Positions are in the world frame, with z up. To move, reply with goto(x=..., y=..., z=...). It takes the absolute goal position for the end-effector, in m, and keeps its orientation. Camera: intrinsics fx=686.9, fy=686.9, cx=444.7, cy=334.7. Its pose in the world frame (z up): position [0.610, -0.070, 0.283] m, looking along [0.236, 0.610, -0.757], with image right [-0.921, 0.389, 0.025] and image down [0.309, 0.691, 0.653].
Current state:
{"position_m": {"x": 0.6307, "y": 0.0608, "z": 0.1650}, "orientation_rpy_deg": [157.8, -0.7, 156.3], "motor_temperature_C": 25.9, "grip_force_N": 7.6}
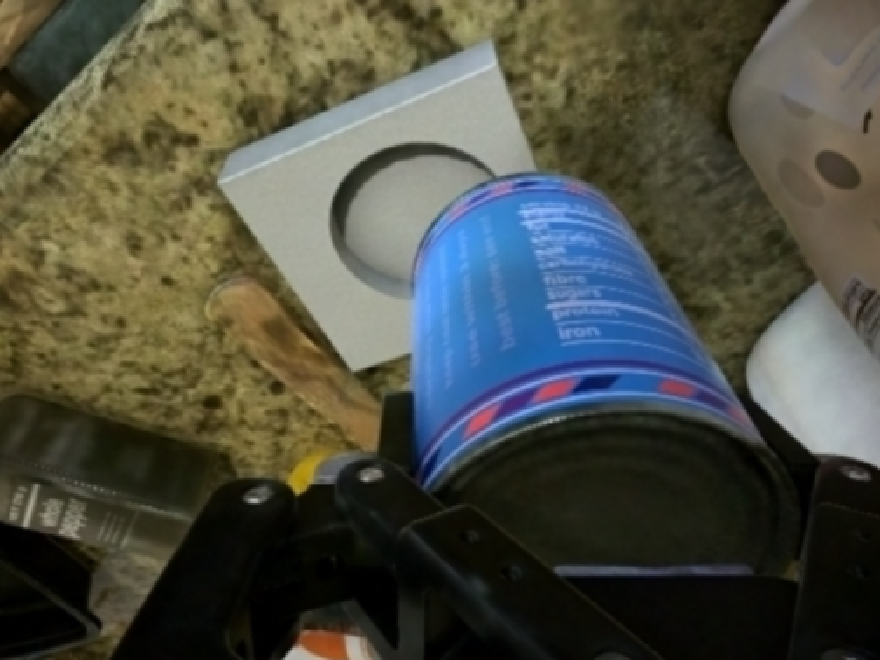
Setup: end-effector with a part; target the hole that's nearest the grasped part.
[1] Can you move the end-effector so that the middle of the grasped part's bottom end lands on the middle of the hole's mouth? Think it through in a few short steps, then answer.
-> Now at {"x": 0.6307, "y": 0.0608, "z": 0.1650}
Move by {"x": 0.0424, "y": 0.0110, "z": -0.0762}
x: 0.6307 + 0.0424 = 0.6731
y: 0.0608 + 0.0110 = 0.0718
z: 0.1650 - 0.0762 = 0.0888
=> goto(x=0.6731, y=0.0718, z=0.0888)
